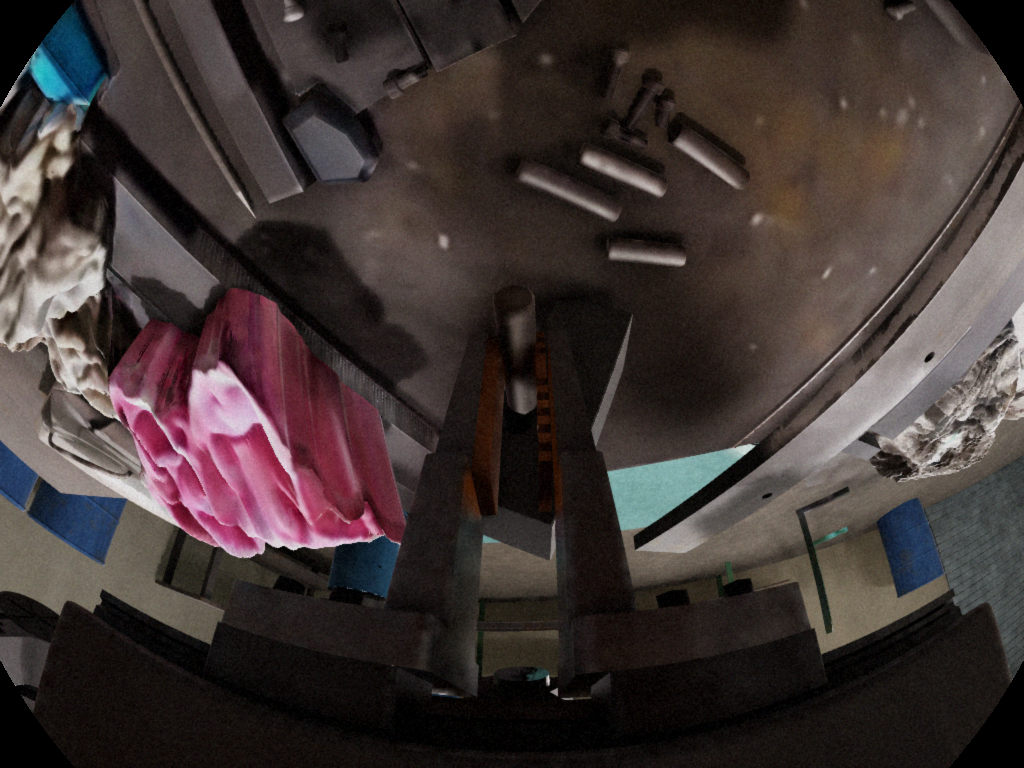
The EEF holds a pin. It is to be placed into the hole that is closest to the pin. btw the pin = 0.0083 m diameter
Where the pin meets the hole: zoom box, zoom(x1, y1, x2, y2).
zoom(460, 310, 610, 460)
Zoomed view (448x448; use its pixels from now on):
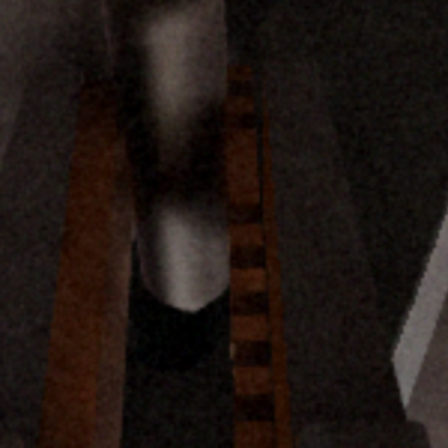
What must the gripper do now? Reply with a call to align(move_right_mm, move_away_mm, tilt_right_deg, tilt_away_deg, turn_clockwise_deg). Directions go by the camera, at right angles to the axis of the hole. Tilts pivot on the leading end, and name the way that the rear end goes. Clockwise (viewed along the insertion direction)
align(-1.9, 0.0, 1, 7, 0)
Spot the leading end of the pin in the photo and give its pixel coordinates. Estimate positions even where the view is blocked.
(190, 301)
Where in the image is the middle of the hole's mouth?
(173, 332)
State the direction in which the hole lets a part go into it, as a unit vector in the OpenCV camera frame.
[0.07, 0.67, 0.74]
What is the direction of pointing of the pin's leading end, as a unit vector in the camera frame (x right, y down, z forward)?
[0.07, 0.57, 0.82]
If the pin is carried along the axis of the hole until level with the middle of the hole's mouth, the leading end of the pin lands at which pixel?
(192, 331)
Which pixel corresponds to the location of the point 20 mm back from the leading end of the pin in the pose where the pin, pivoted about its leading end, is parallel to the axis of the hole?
(179, 152)
